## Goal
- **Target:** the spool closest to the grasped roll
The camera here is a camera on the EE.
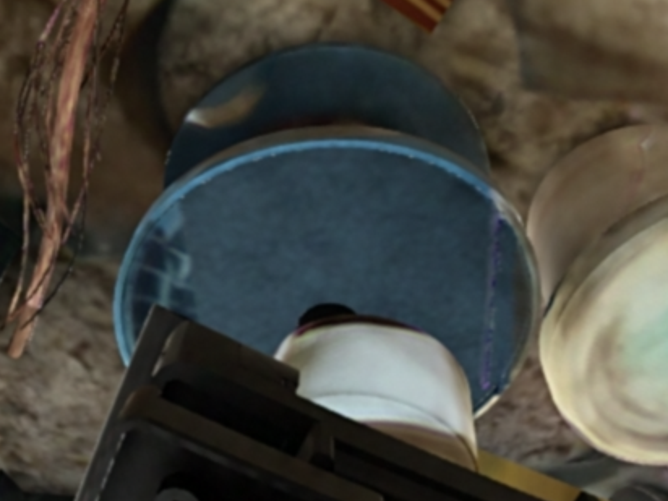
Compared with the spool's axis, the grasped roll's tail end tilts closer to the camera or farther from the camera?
closer
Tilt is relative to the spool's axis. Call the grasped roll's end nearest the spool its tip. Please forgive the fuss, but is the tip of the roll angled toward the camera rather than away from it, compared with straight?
No
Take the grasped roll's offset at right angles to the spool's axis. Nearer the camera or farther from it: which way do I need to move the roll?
Farther from it.
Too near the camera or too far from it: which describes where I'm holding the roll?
Too near the camera.
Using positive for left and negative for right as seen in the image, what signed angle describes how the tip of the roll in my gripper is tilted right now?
-13°
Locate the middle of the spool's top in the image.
(330, 328)
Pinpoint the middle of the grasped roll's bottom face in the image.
(368, 393)
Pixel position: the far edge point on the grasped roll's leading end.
(372, 460)
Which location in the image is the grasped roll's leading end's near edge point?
(363, 312)
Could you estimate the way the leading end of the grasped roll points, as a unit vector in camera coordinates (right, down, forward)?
[0.13, -0.59, 0.80]
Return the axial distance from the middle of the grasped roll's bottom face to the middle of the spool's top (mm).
38.2
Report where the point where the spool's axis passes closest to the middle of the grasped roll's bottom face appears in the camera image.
(338, 421)
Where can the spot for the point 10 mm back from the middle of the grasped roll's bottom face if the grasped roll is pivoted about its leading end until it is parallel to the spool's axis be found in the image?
(371, 421)
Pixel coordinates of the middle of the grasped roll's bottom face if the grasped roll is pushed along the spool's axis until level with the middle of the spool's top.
(357, 301)
